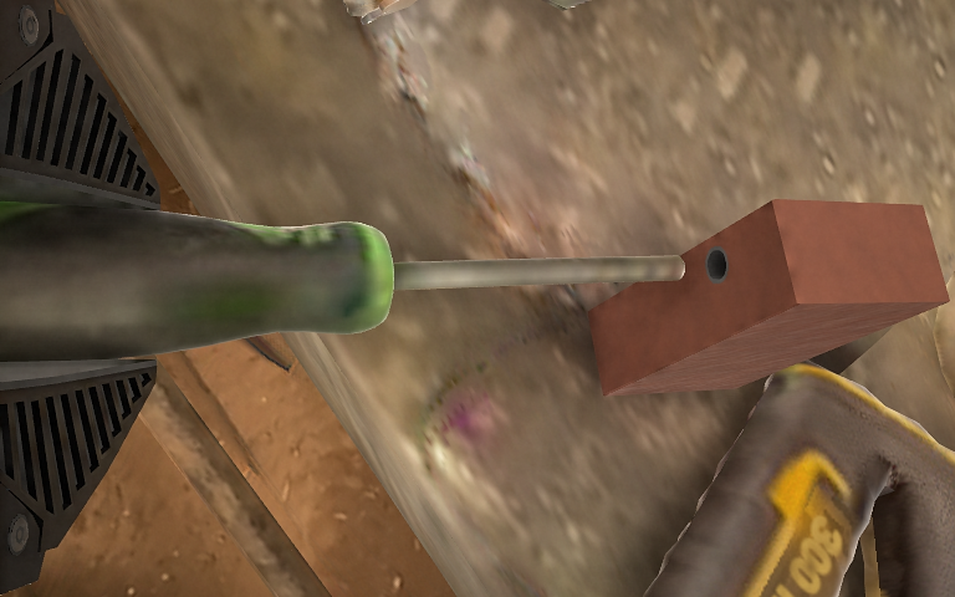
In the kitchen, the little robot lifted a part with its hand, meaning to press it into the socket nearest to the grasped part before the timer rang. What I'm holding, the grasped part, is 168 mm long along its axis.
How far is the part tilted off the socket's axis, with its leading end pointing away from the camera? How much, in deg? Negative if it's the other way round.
-4
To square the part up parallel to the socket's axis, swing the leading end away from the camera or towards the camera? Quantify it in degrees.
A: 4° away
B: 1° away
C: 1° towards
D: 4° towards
A
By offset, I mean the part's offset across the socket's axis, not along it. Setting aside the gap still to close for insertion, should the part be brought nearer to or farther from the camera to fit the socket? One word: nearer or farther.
nearer
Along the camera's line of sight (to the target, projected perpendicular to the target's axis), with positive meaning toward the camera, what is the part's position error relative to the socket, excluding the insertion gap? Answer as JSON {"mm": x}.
{"mm": -6.1}
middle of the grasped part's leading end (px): (680, 268)
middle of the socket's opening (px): (716, 264)
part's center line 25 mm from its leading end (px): (580, 268)
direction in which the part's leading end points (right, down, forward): [0.92, -0.01, 0.39]
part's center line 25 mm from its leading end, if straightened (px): (584, 267)
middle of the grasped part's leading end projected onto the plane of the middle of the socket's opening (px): (699, 268)
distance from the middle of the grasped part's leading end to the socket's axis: 6.2 mm
